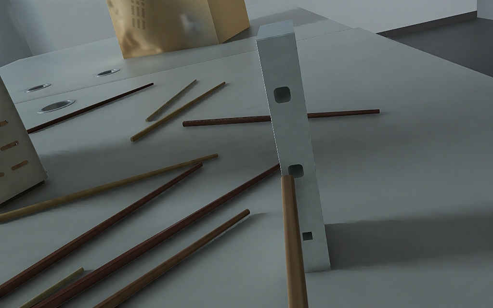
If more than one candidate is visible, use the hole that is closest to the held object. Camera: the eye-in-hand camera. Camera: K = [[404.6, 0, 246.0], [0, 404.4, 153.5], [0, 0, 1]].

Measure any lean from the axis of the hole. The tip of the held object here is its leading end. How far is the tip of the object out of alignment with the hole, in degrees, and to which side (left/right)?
1.6 degrees, left
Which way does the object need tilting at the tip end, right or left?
Right
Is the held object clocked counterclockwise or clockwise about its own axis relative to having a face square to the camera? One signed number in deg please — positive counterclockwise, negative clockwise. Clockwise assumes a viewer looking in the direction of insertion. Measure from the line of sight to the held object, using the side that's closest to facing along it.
+2.8
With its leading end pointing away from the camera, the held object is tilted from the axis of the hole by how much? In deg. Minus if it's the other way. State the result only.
-4.0
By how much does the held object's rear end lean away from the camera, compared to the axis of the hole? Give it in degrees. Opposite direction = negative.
+4.0
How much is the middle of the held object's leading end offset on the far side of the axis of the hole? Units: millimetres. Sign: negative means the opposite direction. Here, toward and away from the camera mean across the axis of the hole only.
+1.6
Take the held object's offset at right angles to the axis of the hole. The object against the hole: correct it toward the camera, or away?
toward the camera
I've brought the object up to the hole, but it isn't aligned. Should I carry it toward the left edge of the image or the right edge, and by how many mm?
The right edge, 4.5 mm
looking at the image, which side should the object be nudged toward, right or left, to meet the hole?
right
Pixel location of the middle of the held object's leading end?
x=287, y=179
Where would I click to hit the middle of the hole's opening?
x=295, y=171
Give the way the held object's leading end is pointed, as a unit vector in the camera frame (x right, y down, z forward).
[0.04, -0.49, 0.87]
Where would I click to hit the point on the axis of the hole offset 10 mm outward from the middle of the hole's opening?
x=296, y=180
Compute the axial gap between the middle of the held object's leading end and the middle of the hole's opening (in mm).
5.9 mm
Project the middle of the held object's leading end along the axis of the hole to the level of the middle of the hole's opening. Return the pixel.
x=287, y=174
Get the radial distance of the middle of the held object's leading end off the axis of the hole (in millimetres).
4.8 mm
